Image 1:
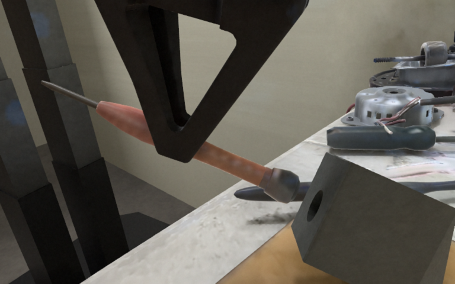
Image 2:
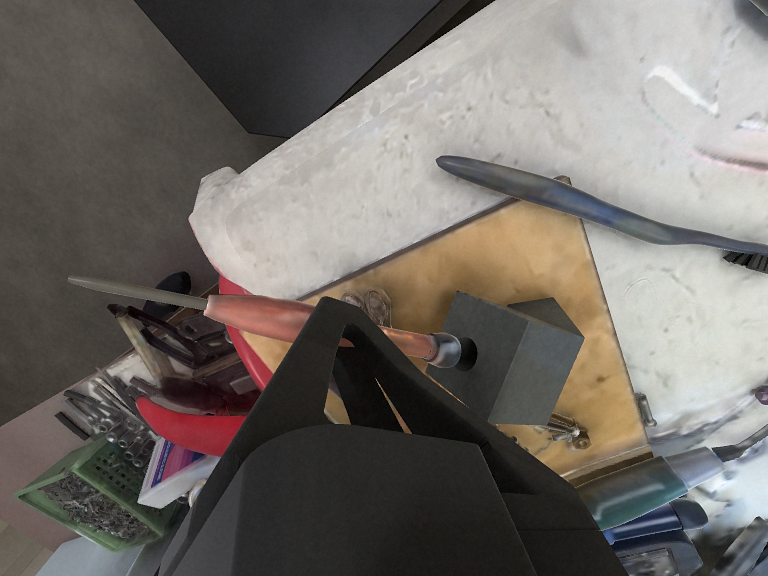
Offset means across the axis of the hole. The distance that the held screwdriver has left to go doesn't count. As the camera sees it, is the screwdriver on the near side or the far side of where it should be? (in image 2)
the near side
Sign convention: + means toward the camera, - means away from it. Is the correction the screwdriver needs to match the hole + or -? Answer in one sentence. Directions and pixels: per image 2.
The correction is -.
